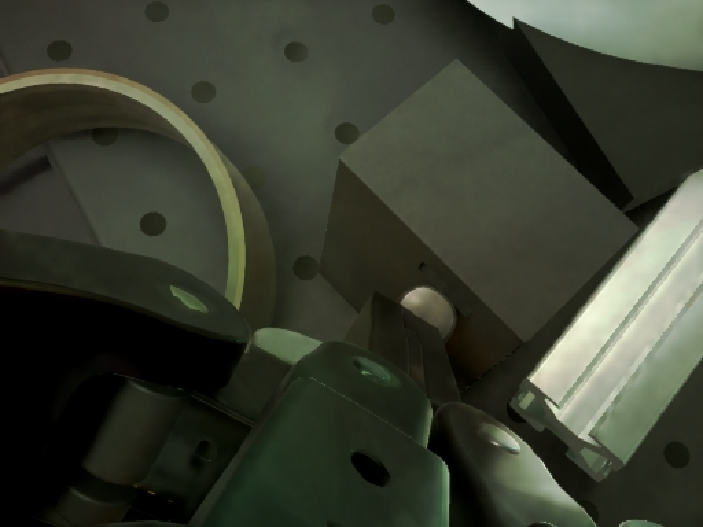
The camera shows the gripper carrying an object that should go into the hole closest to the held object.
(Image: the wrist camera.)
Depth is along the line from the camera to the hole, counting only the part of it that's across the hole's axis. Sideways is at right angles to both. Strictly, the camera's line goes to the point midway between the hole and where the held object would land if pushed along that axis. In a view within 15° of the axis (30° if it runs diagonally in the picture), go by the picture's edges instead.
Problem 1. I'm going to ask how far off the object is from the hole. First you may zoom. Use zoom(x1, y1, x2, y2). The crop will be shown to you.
zoom(370, 240, 510, 380)
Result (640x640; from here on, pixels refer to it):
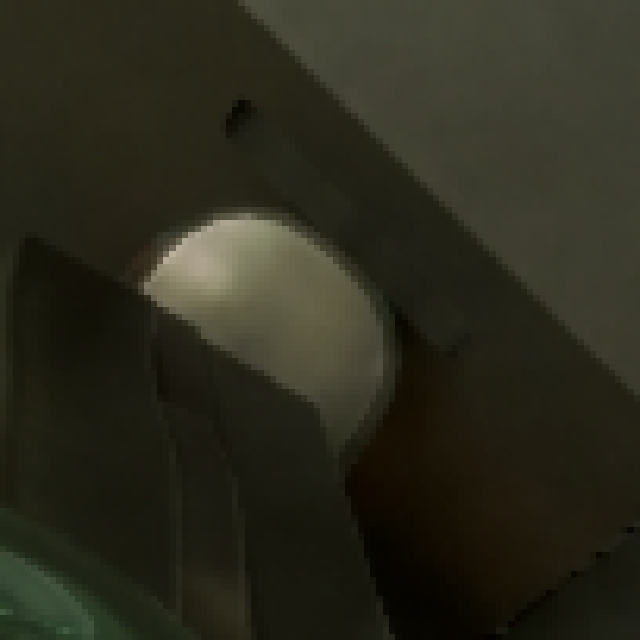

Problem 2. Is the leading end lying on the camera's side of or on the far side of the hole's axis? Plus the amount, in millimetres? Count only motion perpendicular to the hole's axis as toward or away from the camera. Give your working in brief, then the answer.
Leading end at x=326, y=248, hole at x=346, y=228
Gap along the axis ≈ 1.7 mm
Pushed straight in, it lands at x=359, y=218
Its miss has a component of 16.2 px towards the camera
Scale that way ≈ 9.86 px/mm
Offset = 16.2 / 9.86 = 1.6 mm
Answer: camera's side, 1.6 mm

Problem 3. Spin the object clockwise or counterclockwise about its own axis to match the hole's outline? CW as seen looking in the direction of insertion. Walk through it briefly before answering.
Across its leading end, its midline runs from x=239, y=178 to x=414, y=318
Matched to the hole, that would run from x=235, y=182 to x=418, y=314
So it's rolled about 8° clockwise
Answer: counterclockwise

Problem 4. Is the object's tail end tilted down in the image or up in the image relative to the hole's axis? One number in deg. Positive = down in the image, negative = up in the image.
10

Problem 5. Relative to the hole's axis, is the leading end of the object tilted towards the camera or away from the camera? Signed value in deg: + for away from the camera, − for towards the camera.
0

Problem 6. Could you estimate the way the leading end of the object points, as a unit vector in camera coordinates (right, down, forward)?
[0.59, -0.75, 0.30]
